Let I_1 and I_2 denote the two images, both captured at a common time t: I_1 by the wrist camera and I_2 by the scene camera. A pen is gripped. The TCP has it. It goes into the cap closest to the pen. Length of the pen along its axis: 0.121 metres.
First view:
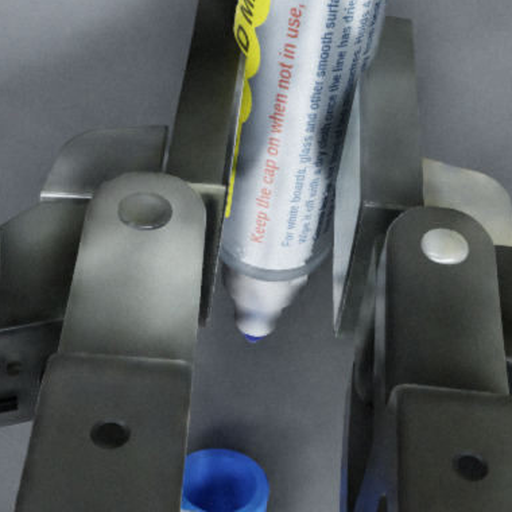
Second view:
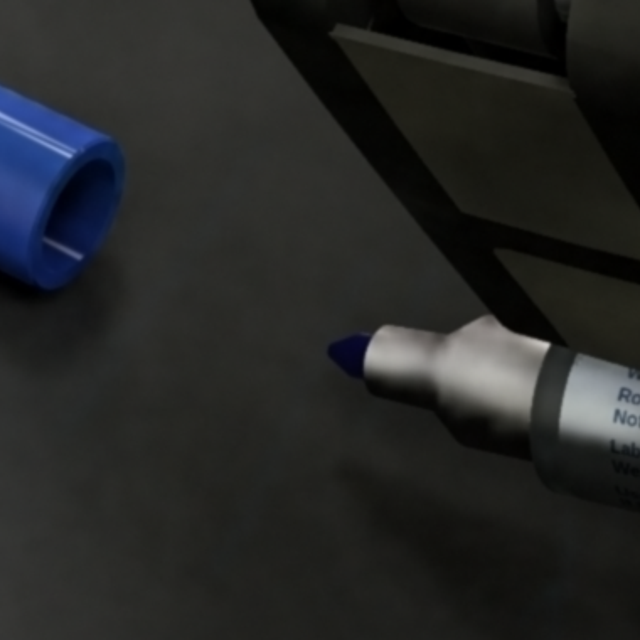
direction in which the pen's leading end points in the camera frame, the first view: [-0.19, 0.71, 0.67]
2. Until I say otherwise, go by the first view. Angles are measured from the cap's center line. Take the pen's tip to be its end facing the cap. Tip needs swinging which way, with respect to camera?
Toward the camera.
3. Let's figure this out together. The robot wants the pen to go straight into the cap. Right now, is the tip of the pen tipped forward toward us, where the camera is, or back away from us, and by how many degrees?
Back away from us, 18 degrees.
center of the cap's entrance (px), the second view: (79, 215)
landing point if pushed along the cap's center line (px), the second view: (70, 222)
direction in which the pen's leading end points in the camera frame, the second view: [-0.81, -0.16, 0.57]
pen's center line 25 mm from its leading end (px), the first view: (269, 243)
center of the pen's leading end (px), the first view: (252, 339)
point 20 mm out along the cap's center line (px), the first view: (233, 394)
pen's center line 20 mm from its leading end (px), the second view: (505, 386)
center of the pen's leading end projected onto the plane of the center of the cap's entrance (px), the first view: (228, 485)
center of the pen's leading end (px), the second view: (329, 349)
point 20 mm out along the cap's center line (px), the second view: (238, 293)
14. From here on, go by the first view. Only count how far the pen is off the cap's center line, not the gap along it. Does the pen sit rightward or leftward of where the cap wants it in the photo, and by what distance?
Rightward, 2 mm
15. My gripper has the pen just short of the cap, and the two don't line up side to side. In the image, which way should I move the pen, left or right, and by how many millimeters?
Left, 2 mm
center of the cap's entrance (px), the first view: (218, 484)
